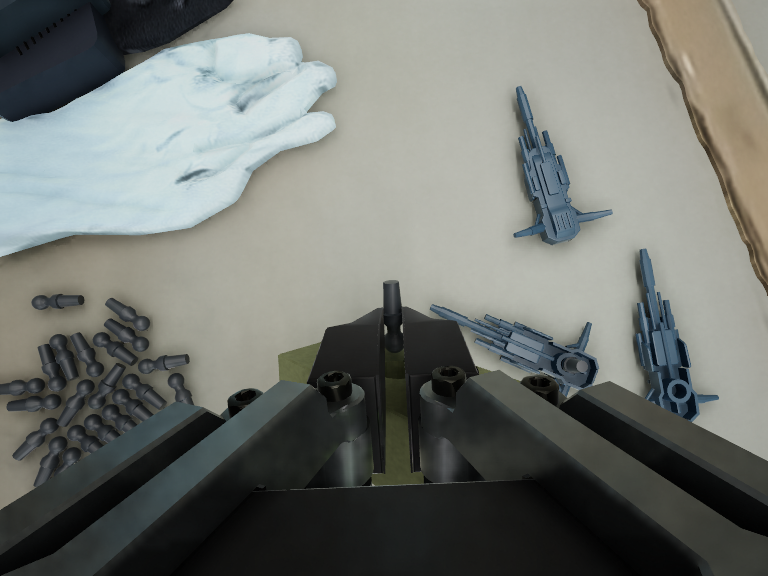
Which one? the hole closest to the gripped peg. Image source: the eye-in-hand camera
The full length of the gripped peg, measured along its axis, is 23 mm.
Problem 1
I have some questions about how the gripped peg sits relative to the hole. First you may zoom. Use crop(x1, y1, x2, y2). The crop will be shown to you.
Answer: crop(340, 260, 490, 410)
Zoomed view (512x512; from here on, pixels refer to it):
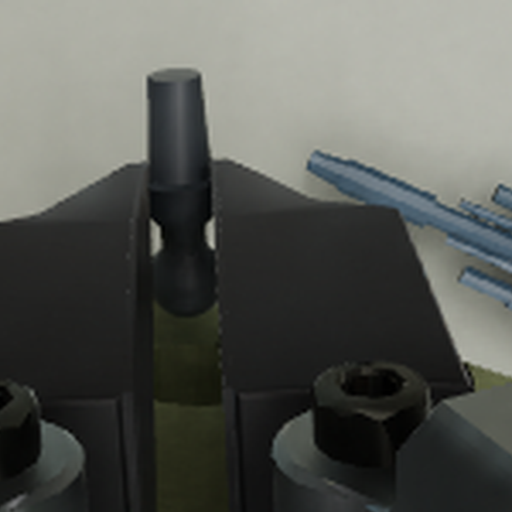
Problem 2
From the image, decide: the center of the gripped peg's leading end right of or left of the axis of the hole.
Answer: left
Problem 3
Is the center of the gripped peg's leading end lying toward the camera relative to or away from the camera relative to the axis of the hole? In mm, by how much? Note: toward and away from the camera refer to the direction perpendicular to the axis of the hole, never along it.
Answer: away, 9.8 mm
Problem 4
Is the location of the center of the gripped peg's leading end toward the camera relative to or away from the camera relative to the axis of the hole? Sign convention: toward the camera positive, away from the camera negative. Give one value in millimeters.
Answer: -9.8
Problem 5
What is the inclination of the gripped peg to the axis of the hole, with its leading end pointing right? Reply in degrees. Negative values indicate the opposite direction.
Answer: 3
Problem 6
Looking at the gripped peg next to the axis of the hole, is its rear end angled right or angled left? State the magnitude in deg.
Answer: left, 3 degrees
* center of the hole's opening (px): (197, 373)
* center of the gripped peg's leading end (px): (188, 314)
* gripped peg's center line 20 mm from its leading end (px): (176, 107)
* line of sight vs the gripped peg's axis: 66 degrees
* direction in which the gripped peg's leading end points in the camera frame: [0.06, 0.96, 0.27]
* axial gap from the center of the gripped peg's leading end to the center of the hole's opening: 1.6 mm
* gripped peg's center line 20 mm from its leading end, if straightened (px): (190, 104)
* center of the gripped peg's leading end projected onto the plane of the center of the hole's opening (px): (188, 331)
